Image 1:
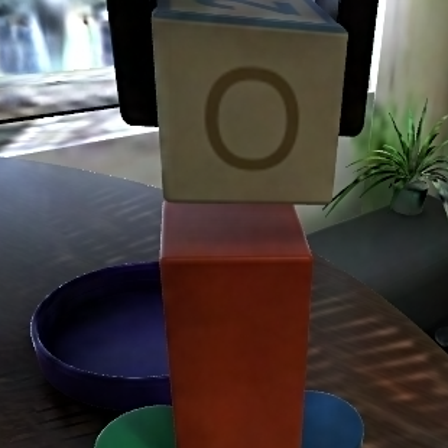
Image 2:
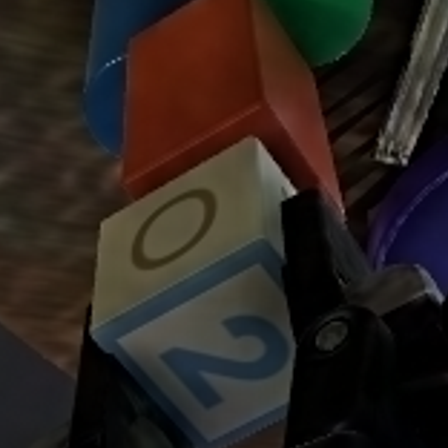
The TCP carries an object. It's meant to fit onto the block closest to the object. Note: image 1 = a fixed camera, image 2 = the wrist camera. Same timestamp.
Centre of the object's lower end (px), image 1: (243,175)
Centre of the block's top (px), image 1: (233,225)
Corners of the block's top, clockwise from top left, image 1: (162,196), (294,197), (315,257), (158,259)
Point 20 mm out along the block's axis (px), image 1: (232,129)
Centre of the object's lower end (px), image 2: (225,240)
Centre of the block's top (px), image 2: (235,203)
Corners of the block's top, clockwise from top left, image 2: (116,183), (263,98), (349,223), (209,298)
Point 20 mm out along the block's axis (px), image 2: (241,269)
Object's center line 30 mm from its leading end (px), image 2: (231,354)
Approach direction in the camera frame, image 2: [-0.06, -0.56, 0.83]
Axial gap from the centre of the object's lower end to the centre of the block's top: 11 mm
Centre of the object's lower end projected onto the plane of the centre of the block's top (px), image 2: (222,204)
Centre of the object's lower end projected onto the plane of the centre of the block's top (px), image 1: (243,227)

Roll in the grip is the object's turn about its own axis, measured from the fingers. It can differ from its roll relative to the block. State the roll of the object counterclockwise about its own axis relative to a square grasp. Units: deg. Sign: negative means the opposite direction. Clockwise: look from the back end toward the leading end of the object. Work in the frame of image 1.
1

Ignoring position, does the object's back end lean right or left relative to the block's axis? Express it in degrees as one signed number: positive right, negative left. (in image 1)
1

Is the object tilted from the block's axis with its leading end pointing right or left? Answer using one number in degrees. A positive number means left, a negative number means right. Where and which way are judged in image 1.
1

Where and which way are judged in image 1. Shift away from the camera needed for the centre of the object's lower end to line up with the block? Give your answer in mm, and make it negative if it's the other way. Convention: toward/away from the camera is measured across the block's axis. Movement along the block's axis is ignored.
1

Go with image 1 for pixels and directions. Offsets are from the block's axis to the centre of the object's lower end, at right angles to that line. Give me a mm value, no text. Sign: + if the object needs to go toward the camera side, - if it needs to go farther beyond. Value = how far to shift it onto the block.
-1

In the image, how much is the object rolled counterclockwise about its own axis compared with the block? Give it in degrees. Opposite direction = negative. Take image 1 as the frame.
1
